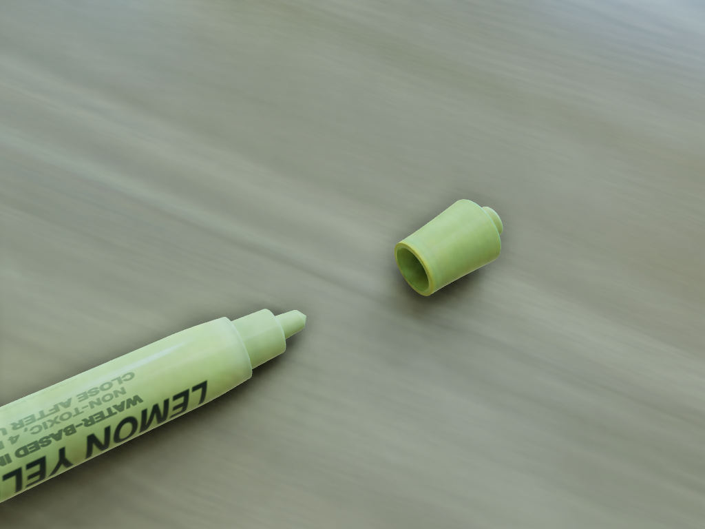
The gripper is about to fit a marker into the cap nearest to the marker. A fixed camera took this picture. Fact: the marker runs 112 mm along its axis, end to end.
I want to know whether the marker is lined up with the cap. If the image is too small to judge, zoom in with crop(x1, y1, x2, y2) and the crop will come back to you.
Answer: crop(190, 190, 480, 480)
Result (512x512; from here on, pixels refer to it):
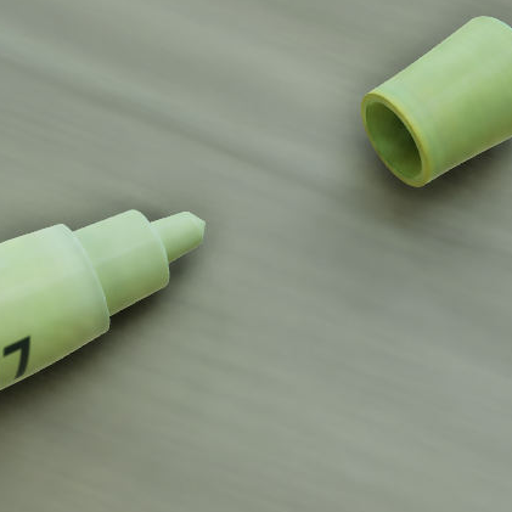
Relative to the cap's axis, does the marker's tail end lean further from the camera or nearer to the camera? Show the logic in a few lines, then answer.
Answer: Leading end at (205, 222)
20 mm back along its center line: (77, 280)
If it were straight, that would be at (83, 296)
The difference has a component of 1.7 px nearer to the camera
At about 0.9 px/mm, that's 1.7 / 0.9 = 1.9 mm
Its tail end leans asin(1.9 / 20) = 5° that way, so its leading end points further from the camera
Answer: nearer
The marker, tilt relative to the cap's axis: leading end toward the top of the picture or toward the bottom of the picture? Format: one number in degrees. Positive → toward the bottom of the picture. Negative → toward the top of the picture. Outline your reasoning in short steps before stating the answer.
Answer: Leading end at (205, 222)
20 mm back along its center line: (77, 280)
If it were straight, that would be at (83, 296)
The difference has a component of 16.7 px toward the top of the picture
At about 7.34 px/mm, that's 16.7 / 7.34 = 2.3 mm
Its tail end leans asin(2.3 / 20) = 7° that way, so its leading end points toward the bottom of the picture
Answer: 7
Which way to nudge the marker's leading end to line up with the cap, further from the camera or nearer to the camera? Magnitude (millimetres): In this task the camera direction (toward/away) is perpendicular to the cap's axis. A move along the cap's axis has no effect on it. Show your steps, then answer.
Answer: Leading end at (205, 222), cap at (393, 140)
Gap along the axis ≈ 28.7 mm
Pushed straight in, it lands at (363, 126)
Its miss has a component of 17.5 px further from the camera
Scale that way ≈ 2.68 px/mm
Offset = 17.5 / 2.68 = 6.5 mm
Answer: 6.5 mm nearer
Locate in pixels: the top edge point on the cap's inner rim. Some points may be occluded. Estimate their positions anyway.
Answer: (369, 103)
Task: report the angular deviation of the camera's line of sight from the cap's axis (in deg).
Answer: 66
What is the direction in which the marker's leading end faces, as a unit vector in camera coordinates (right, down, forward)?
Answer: [0.84, -0.36, 0.42]
